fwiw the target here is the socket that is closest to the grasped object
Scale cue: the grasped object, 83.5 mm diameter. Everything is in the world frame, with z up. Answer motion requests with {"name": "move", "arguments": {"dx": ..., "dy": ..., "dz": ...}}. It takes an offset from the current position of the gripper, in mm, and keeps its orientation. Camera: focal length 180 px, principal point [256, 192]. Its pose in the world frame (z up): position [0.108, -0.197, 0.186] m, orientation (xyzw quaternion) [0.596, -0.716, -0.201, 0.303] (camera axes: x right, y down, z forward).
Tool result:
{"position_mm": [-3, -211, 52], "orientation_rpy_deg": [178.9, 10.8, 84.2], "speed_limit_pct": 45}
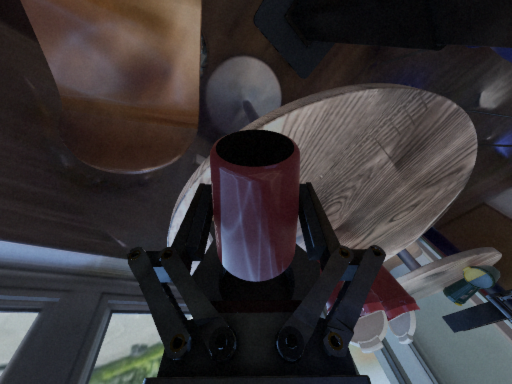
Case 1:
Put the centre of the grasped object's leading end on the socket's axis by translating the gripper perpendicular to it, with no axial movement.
{"name": "move", "arguments": {"dx": 0, "dy": 1, "dz": 20}}

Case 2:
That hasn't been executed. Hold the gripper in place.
{"name": "move", "arguments": {"dx": 0, "dy": 0, "dz": 0}}
